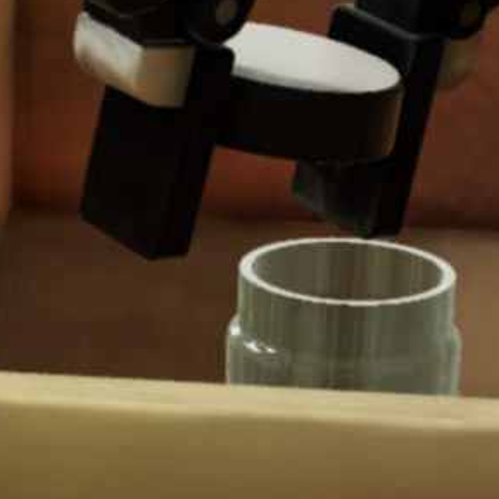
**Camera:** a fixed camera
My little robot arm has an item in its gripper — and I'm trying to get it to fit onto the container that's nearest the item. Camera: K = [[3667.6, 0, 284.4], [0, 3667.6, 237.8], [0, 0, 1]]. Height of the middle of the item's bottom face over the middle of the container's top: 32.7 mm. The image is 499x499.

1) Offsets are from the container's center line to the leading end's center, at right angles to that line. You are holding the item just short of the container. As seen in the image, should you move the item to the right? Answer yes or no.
Yes
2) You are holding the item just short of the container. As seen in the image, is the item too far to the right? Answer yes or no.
No
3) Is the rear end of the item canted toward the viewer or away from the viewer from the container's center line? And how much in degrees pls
away, 1 degree
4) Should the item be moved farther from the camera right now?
Yes
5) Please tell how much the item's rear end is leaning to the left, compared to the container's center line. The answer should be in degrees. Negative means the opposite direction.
-9
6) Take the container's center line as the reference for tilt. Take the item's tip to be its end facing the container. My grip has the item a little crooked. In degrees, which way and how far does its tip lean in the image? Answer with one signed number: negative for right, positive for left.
9°
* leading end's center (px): (264, 123)
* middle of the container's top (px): (347, 269)
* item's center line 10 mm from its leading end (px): (275, 67)
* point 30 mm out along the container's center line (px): (354, 107)
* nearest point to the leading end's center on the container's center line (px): (355, 92)
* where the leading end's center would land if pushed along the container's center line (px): (257, 306)
